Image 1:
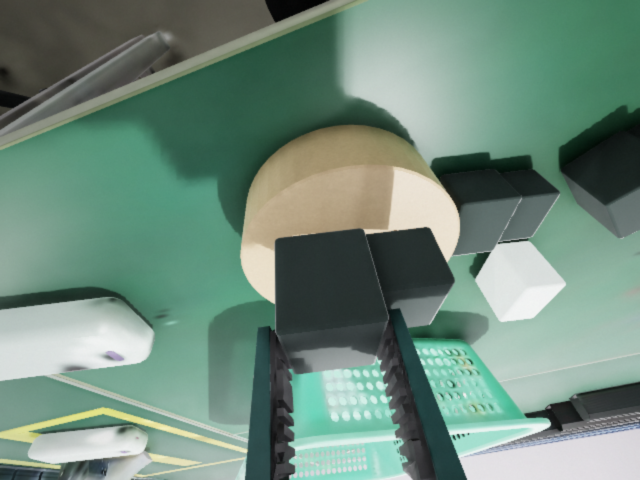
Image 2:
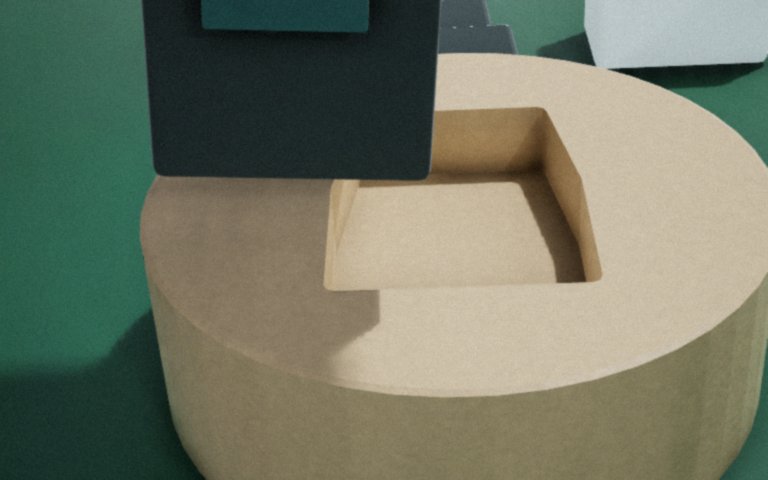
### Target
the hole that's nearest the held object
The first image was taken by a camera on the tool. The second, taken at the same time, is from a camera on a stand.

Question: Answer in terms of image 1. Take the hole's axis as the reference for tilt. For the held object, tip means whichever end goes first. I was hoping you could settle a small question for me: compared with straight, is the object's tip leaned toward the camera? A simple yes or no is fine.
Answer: Yes
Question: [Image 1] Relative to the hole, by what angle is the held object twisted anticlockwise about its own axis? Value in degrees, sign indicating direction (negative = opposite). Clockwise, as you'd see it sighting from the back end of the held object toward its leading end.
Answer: 1.9
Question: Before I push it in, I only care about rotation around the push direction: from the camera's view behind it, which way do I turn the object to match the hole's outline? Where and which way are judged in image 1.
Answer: Clockwise
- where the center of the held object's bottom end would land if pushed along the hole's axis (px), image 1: [343, 224]
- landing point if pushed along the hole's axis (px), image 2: [307, 209]
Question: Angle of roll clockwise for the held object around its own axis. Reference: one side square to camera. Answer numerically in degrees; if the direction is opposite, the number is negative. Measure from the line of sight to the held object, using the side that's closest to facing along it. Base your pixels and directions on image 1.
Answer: 9.1
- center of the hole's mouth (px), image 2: [456, 189]
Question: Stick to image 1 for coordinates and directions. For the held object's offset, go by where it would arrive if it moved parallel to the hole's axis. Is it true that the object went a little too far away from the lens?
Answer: No
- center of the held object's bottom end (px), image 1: [352, 261]
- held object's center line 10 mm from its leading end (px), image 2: [297, 45]
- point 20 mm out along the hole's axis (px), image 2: [454, 99]
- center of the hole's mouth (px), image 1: [351, 260]
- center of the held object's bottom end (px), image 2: [297, 95]
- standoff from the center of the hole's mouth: 24.8 mm
